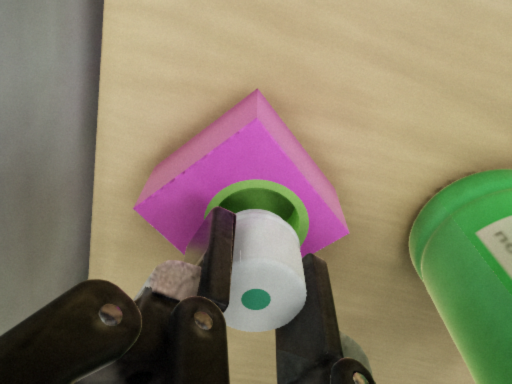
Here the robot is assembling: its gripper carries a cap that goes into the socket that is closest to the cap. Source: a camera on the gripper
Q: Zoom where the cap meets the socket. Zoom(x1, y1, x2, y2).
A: zoom(140, 130, 350, 340)
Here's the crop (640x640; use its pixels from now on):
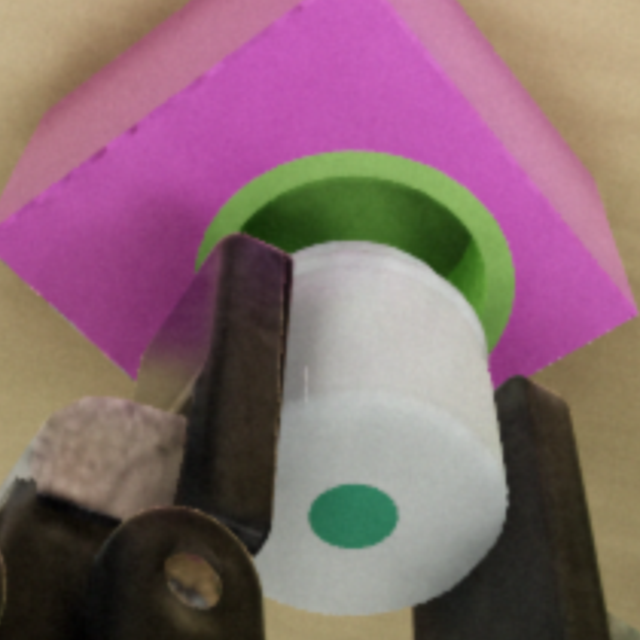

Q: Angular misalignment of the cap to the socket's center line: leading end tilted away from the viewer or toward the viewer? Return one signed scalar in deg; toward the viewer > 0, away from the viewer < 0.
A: 0

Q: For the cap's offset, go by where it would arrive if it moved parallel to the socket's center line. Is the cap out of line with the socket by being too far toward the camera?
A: No

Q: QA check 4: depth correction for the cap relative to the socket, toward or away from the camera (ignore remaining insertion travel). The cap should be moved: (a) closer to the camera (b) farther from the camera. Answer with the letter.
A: a

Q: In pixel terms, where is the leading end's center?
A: (349, 331)

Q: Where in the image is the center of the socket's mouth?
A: (354, 291)

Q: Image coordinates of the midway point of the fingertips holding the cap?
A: (360, 367)

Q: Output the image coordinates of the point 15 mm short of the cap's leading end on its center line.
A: (351, 419)

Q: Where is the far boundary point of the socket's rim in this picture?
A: (352, 394)

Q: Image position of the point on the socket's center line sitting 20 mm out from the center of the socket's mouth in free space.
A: (352, 402)

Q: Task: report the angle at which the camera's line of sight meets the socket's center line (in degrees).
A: 35

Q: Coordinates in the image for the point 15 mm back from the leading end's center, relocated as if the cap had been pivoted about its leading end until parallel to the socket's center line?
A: (347, 418)

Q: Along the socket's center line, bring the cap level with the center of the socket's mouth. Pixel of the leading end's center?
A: (350, 307)

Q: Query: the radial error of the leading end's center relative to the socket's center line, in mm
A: 2
